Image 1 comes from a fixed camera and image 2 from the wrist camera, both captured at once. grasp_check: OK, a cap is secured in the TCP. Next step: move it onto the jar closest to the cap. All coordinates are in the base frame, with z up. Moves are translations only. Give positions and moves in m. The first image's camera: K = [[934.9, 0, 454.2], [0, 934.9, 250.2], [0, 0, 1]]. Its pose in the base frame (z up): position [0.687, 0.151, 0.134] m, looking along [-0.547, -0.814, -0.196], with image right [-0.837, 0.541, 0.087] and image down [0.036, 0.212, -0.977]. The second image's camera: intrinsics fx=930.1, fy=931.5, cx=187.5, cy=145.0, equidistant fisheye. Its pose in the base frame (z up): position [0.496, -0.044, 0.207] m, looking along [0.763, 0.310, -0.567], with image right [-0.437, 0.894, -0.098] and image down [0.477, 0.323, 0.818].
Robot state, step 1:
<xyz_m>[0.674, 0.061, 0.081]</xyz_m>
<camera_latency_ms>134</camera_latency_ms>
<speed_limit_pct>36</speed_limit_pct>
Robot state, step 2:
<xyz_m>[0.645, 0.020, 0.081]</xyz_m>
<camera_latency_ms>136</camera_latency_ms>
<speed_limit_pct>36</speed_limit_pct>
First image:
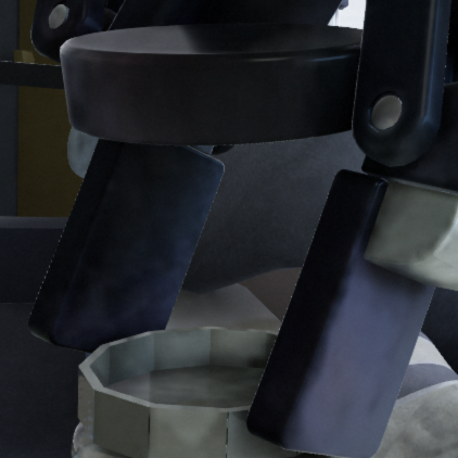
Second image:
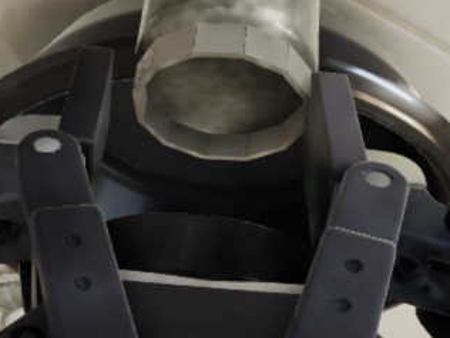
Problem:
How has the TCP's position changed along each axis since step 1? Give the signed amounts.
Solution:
[-0.029, -0.041, 0.000]

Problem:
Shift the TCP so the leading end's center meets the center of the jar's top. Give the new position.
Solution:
[0.647, 0.023, 0.044]

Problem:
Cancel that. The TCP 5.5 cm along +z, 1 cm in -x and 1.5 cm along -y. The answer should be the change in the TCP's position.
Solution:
[-0.010, -0.015, 0.055]
